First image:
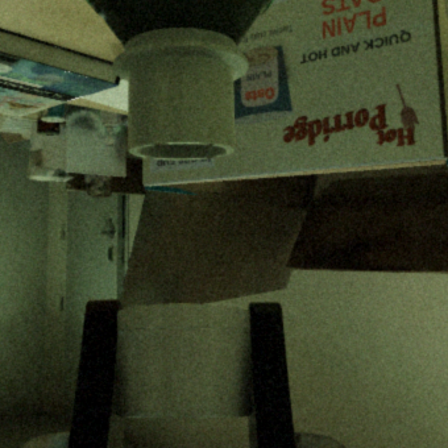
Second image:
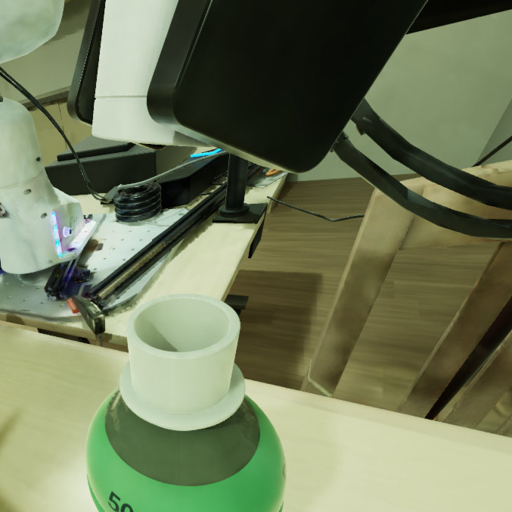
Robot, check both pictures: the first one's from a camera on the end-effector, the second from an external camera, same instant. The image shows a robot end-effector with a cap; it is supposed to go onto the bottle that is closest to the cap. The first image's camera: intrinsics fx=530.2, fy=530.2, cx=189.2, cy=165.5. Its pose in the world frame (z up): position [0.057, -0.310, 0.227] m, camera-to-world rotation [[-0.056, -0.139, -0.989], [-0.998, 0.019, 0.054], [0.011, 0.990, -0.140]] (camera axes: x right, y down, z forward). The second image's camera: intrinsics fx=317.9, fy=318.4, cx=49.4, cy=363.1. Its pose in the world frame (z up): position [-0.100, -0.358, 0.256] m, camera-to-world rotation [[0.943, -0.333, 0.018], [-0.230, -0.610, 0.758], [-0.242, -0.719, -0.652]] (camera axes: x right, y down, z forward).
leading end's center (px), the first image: (184, 314)
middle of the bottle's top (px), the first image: (181, 152)
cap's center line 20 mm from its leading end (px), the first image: (183, 411)
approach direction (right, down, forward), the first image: [-0.01, -0.99, 0.14]
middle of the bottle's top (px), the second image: (180, 321)
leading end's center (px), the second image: (186, 138)
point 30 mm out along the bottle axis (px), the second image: (184, 186)
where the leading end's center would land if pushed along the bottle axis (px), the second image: (180, 322)
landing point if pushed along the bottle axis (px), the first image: (182, 152)

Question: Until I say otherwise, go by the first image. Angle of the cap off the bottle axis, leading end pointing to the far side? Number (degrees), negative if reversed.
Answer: +16

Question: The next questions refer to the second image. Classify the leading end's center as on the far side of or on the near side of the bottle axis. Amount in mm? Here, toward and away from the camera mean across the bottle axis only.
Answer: 0 mm
